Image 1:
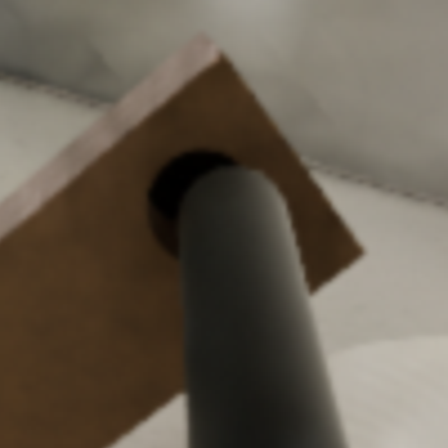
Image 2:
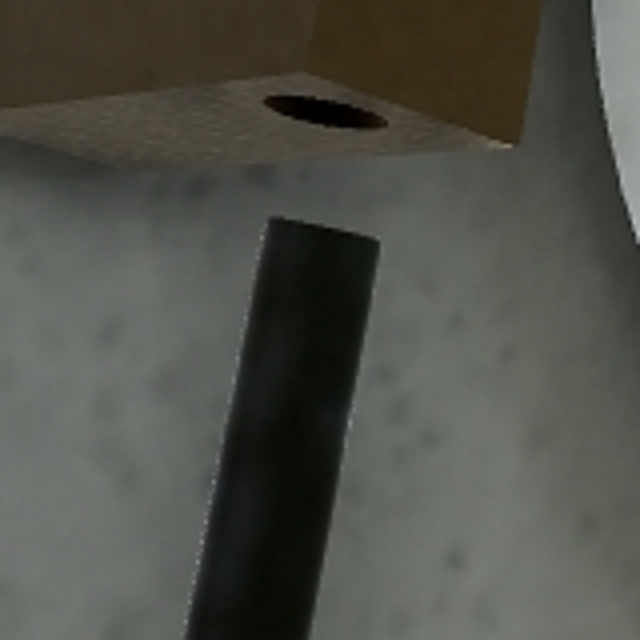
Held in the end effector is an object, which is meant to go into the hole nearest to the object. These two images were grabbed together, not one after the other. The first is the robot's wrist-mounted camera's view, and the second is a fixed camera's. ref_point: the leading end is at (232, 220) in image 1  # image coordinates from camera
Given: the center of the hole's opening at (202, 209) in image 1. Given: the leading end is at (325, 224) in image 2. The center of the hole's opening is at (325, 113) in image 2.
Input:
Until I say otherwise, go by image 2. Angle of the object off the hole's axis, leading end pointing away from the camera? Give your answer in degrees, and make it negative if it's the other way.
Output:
-8

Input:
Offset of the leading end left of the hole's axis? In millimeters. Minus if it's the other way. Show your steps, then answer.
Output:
Leading end at (325, 224), hole at (325, 113)
Gap along the axis ≈ 9.5 mm
Pushed straight in, it lands at (347, 114)
Its miss has a component of 21.5 px right
Scale that way ≈ 11.67 px/mm
Offset = 21.5 / 11.67 = 1.8 mm
Answer: -1.8
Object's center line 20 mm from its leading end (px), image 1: (242, 302)
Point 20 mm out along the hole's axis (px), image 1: (217, 252)
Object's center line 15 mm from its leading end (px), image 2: (288, 409)
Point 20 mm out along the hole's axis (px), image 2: (277, 349)
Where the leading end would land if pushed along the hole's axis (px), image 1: (224, 201)

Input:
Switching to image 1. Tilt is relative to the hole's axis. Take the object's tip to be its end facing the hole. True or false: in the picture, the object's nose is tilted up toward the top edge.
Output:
True

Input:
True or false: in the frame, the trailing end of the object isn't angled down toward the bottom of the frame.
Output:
False
